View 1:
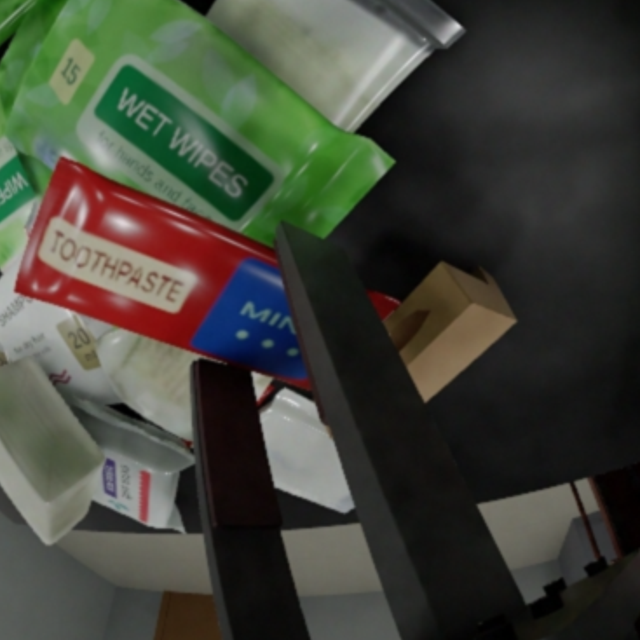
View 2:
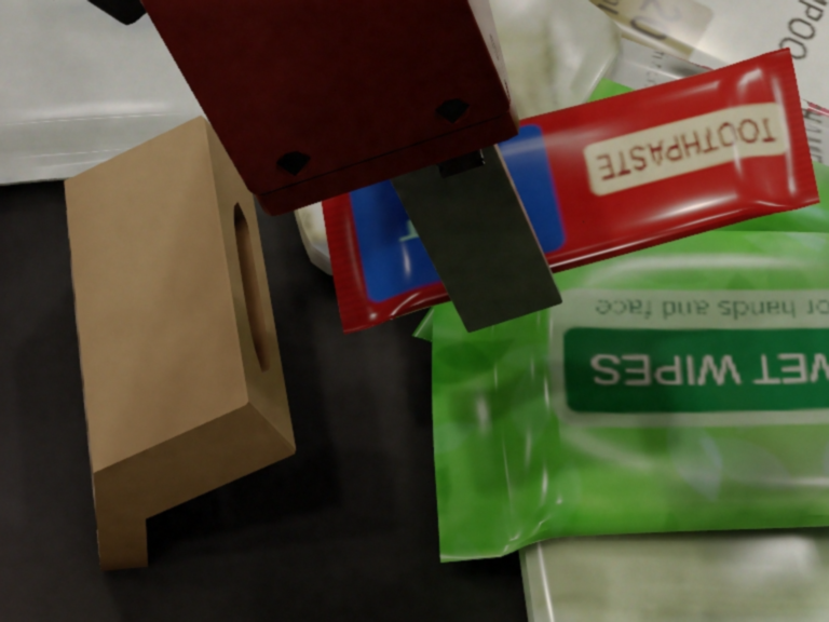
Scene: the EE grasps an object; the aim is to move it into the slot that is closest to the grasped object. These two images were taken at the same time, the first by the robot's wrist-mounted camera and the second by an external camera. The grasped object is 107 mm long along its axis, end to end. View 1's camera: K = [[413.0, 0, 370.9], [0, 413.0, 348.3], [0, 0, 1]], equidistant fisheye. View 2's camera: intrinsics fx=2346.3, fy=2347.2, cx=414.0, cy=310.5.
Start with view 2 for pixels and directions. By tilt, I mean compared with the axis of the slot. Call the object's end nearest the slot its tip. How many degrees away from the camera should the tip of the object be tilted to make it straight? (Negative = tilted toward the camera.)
9.8°
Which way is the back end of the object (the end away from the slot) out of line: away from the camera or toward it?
Away from the camera
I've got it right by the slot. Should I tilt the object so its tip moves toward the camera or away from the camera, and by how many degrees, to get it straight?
Tip away from the camera, 9.8°
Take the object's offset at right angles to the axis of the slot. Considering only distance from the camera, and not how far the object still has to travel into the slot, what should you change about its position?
Move it farther from the camera
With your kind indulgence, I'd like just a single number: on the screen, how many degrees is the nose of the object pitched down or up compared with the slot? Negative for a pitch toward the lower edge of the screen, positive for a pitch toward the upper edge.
+9.2°
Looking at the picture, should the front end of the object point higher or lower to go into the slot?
lower
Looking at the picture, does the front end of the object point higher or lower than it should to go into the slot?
higher
